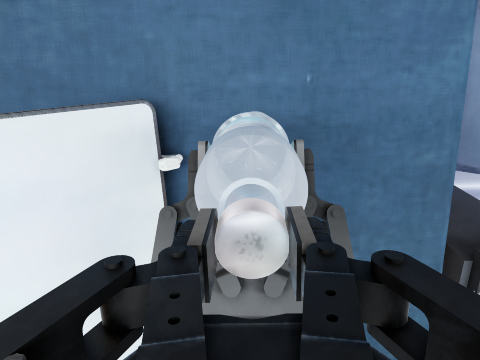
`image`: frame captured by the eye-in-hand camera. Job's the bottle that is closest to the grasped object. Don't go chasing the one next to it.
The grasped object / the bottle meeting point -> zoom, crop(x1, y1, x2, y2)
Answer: crop(160, 120, 320, 280)
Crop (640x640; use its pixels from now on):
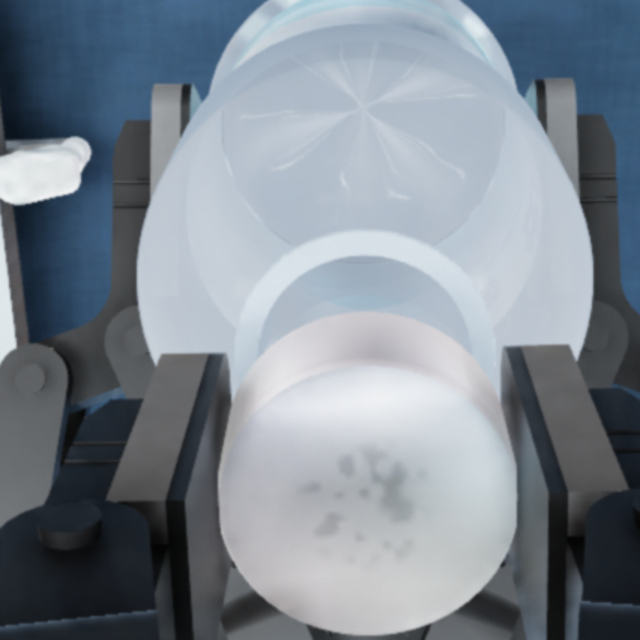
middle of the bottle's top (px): [364, 356]
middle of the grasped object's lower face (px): [365, 442]
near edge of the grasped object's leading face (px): [364, 310]
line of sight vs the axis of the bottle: 21.6°
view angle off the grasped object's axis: 24.5°
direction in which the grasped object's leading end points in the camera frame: [0.02, -0.29, 0.96]
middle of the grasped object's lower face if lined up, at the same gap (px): [364, 418]
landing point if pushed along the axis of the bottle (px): [365, 378]
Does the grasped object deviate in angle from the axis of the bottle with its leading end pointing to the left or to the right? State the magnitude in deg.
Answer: left, 0.6°
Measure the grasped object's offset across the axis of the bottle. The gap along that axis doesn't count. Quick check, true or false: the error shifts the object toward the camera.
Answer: False
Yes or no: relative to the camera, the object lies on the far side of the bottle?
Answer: Yes
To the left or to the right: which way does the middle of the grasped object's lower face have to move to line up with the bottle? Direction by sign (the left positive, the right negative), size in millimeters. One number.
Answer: 0
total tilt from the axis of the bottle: 0.7°
